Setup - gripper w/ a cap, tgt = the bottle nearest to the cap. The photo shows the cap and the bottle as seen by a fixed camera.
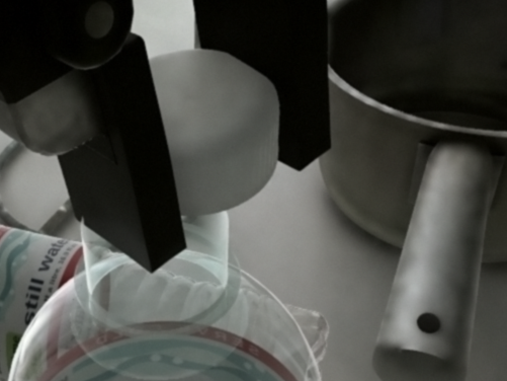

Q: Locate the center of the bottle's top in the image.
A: (156, 272)
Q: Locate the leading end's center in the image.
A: (191, 153)
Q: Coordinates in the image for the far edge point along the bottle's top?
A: (156, 218)
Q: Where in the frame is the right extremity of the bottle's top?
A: (241, 270)
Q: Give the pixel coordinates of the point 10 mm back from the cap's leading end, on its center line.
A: (190, 106)
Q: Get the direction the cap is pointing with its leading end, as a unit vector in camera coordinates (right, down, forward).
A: [0.13, 0.63, 0.76]
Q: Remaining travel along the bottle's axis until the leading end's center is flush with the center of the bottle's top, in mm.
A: 18 mm
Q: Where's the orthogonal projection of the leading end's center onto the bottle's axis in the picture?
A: (152, 190)
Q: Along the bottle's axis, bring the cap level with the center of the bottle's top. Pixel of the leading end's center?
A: (192, 234)
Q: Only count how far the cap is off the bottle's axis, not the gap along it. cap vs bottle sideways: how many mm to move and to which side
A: 6 mm, left
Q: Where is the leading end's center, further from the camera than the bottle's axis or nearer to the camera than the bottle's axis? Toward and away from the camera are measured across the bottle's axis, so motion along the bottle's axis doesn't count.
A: further
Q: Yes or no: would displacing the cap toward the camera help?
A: Yes
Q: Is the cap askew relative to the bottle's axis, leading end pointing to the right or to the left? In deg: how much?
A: right, 1°
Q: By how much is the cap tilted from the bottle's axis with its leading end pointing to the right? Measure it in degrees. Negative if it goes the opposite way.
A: 1
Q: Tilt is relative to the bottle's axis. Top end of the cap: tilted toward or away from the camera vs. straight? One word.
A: toward
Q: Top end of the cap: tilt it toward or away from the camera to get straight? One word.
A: away
